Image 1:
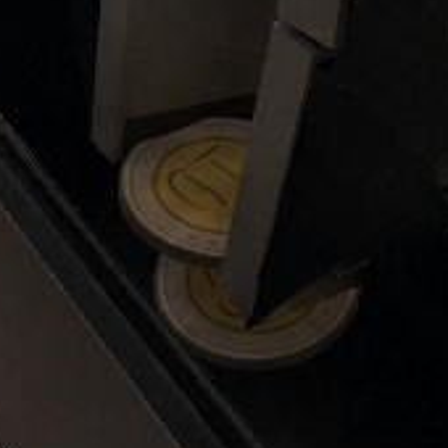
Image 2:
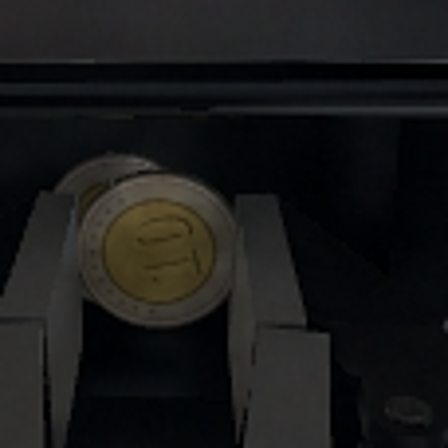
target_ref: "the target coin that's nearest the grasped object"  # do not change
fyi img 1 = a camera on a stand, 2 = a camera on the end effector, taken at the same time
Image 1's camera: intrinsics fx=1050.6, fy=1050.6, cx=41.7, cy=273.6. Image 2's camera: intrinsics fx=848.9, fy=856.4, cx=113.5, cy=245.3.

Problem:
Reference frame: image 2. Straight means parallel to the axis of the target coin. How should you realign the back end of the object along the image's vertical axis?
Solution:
Tilt it up

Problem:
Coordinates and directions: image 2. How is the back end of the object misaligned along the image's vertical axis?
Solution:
Tilted down

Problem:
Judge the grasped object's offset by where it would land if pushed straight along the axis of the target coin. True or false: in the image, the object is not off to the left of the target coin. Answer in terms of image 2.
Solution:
True

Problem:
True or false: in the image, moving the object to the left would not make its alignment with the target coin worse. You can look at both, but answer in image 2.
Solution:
True
